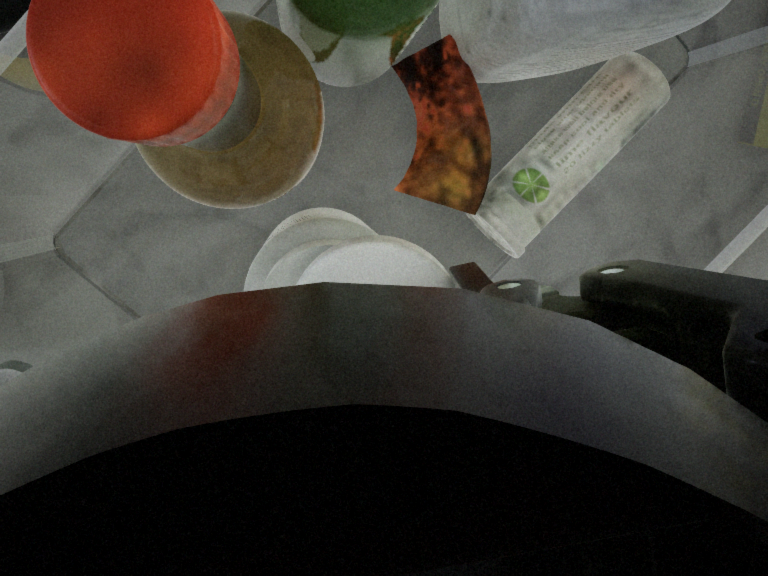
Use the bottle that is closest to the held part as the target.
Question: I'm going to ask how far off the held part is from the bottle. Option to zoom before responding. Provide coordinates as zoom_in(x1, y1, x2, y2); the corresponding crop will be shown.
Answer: zoom_in(140, 126, 590, 576)
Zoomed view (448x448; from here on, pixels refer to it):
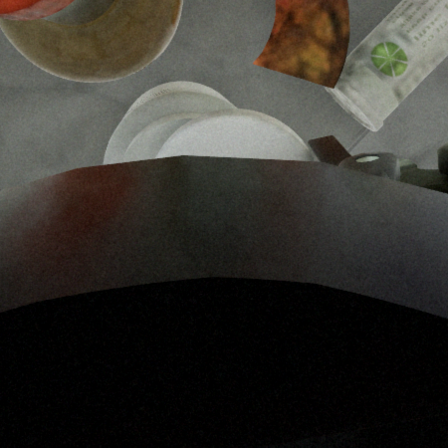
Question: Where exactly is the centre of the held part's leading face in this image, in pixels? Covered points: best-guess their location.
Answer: (234, 193)
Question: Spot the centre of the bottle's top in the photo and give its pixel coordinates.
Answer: (189, 191)
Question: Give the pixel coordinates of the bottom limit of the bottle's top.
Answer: (190, 261)
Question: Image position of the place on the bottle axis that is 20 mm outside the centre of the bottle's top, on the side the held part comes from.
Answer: (191, 209)
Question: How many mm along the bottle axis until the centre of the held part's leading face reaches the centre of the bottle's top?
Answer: Unclear when looking along the axis: about 0 to 13 mm. A look from the side would settle it.
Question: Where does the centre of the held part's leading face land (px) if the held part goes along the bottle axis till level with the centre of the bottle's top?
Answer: (233, 190)
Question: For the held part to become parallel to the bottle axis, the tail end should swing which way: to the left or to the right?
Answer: right
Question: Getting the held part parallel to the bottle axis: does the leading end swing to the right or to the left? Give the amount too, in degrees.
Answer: left, 6.2 degrees
